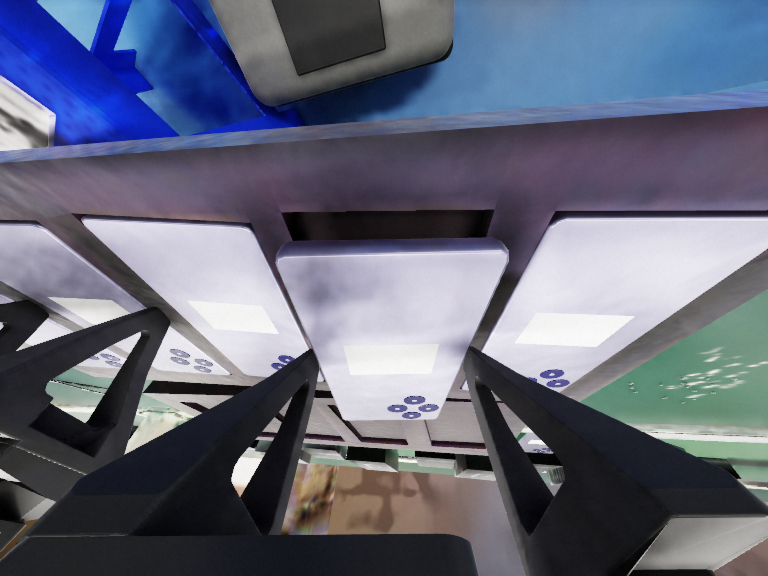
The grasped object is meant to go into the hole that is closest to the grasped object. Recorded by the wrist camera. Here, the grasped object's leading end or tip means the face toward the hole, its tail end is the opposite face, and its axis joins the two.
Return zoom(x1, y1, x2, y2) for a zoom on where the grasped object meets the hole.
zoom(190, 0, 600, 410)
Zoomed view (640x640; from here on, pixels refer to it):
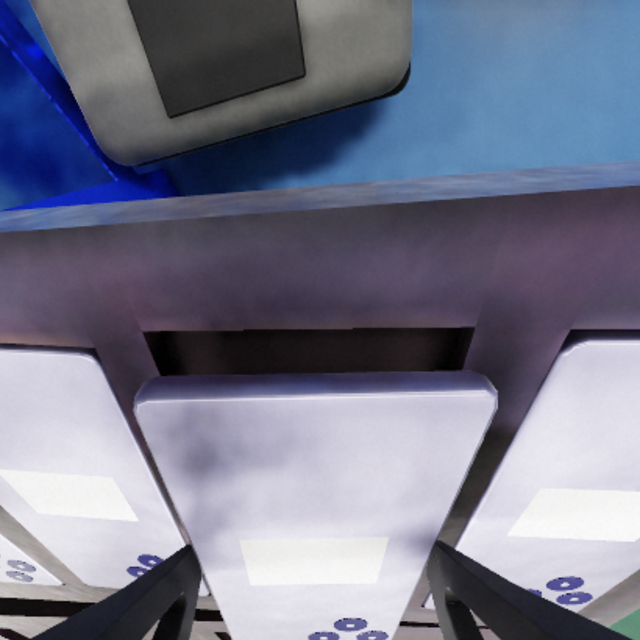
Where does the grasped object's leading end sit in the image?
[312, 561]
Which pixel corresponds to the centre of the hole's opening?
[313, 521]
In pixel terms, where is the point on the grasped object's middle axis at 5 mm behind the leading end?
[313, 574]
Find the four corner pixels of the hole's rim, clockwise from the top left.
[139, 330], [478, 325], [388, 604], [251, 595]
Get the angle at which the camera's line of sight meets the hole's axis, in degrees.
58 degrees
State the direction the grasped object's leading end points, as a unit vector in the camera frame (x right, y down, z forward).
[-0.01, -0.69, 0.73]
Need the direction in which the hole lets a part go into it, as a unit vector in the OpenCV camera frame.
[0.08, -0.72, 0.68]
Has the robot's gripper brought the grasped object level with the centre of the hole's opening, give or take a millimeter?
No
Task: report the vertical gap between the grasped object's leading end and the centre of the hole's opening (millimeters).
15 mm
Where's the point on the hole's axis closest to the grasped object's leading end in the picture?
[311, 557]
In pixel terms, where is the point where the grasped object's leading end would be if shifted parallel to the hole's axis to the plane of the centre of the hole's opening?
[315, 525]
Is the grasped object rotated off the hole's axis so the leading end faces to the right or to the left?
Left
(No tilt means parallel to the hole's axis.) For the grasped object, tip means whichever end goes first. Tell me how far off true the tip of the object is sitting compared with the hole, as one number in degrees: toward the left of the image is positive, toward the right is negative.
5°
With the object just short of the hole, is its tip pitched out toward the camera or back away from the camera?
Back away from the camera
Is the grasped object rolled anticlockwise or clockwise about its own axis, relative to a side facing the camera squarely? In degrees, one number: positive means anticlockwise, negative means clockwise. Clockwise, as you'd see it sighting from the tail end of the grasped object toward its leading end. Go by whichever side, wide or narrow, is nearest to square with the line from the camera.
-1
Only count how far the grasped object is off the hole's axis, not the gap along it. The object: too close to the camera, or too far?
Too far
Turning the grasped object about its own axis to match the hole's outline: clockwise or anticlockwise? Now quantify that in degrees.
Anticlockwise, 2 degrees
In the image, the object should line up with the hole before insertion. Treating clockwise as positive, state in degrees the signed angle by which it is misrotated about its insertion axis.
+2°
